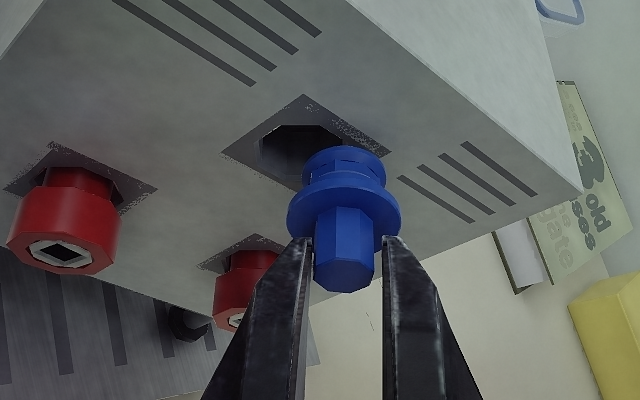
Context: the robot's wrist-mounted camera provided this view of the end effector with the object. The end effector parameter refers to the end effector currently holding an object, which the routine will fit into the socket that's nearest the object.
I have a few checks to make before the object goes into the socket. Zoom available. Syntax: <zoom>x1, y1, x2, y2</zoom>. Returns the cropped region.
<zoom>190, 70, 480, 360</zoom>
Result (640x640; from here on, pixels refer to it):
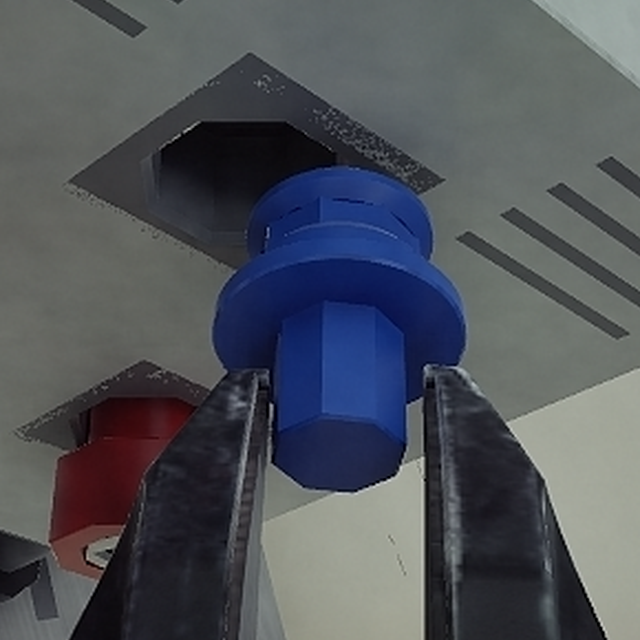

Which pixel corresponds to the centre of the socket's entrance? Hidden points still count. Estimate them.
(245, 184)

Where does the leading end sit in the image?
(339, 220)

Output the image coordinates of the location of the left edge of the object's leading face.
(252, 218)

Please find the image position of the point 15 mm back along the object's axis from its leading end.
(338, 338)

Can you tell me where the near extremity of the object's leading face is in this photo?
(342, 156)

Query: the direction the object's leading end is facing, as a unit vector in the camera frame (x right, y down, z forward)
[0.03, -0.74, 0.67]

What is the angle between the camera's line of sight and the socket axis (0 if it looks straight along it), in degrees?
53

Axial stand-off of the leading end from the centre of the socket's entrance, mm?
6.1 mm

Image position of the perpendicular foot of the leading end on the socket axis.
(244, 233)

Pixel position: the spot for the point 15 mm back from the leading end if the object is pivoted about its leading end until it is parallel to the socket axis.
(342, 353)

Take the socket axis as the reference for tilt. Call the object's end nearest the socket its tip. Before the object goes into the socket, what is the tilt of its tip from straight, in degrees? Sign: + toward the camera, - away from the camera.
-9°

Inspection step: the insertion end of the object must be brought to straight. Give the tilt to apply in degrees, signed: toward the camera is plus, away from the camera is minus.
9°

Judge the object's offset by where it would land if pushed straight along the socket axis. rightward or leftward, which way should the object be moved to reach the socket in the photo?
leftward

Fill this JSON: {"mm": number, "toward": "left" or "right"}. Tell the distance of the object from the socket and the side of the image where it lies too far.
{"mm": 9.4, "toward": "right"}

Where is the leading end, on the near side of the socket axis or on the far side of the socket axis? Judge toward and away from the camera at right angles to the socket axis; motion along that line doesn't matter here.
Near side

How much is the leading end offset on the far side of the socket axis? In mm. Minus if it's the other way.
-2.2

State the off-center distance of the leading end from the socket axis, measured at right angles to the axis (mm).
9.7
